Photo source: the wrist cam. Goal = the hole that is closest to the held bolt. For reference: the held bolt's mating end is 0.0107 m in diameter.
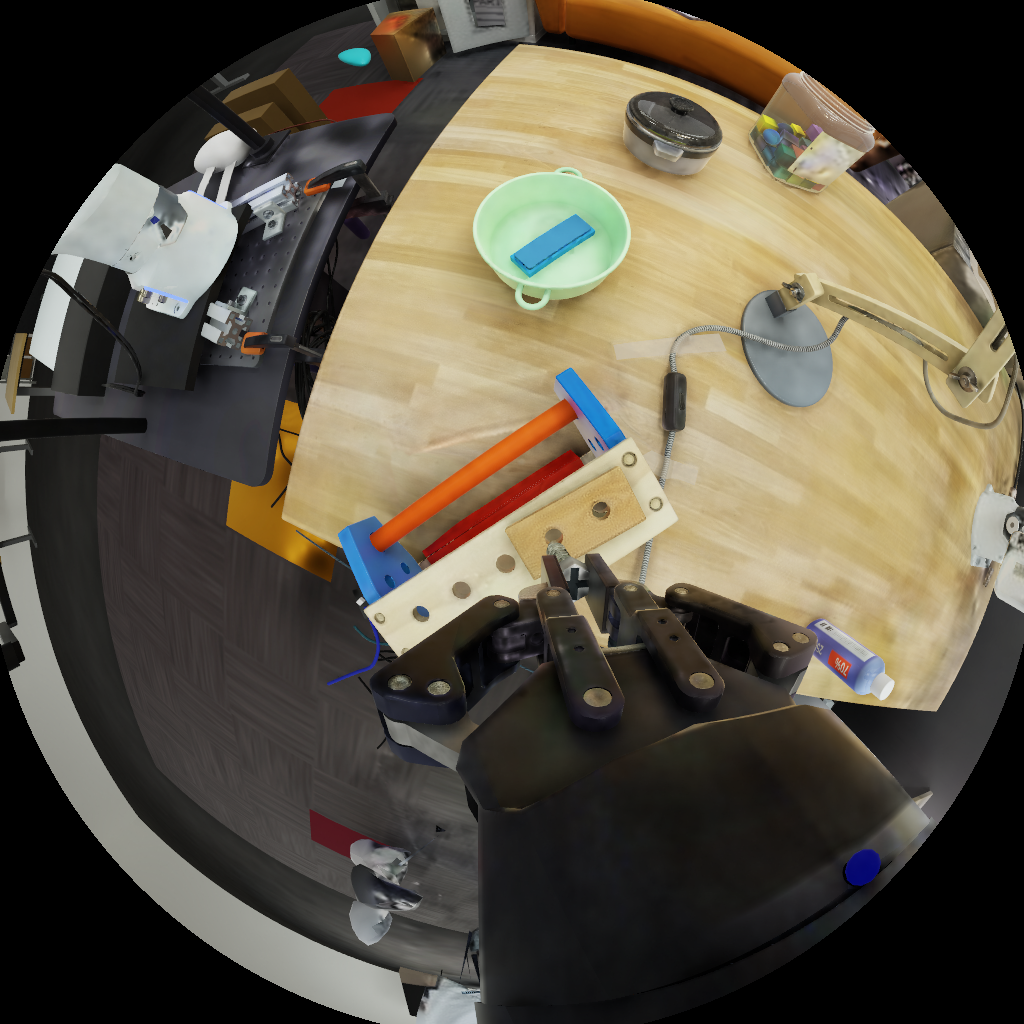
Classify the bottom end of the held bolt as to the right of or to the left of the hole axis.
Left

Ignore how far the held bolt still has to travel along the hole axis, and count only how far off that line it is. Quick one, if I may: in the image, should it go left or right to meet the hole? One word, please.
right

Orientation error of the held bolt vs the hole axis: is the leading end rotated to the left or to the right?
Left
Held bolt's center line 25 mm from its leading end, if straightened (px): (554,558)

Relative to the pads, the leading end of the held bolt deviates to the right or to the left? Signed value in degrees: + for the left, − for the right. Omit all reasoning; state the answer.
+2
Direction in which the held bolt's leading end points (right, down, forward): [-0.08, -0.24, 0.97]

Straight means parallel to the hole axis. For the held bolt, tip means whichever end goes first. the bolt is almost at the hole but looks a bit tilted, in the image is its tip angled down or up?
its tip is angled up.

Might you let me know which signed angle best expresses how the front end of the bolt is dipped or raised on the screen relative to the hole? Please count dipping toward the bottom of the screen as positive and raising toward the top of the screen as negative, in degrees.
-5°
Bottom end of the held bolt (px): (553,546)

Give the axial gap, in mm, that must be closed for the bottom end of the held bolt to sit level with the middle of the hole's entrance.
Can't tell exactly from nearly end-on: about 24 to 50 mm. A look from the side would help.

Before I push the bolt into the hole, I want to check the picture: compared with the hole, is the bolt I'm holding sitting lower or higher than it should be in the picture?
higher
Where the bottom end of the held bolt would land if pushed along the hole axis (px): (551,533)
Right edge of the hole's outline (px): (563,537)
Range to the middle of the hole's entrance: 24.7 cm
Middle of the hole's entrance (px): (553,537)
